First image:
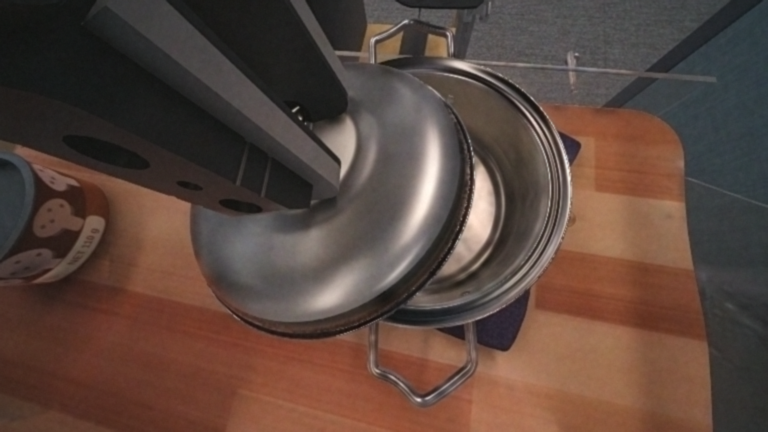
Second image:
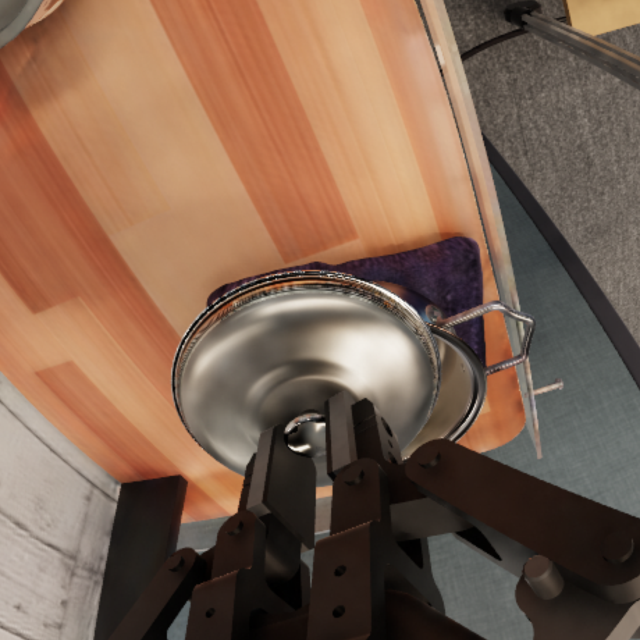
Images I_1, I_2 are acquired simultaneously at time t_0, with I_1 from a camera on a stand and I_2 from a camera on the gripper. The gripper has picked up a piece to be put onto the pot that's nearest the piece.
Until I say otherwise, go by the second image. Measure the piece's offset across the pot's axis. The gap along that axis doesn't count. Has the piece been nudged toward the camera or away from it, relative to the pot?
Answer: Toward it

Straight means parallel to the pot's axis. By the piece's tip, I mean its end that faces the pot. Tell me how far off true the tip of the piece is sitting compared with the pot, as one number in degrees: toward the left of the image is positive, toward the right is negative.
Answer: 3°

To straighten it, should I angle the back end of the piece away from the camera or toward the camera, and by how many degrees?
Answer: Away from the camera, 11 degrees

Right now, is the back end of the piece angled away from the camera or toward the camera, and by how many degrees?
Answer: Toward the camera, 11 degrees

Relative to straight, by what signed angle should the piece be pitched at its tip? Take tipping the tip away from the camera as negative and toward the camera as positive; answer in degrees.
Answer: +11°

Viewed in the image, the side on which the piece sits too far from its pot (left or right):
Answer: Left
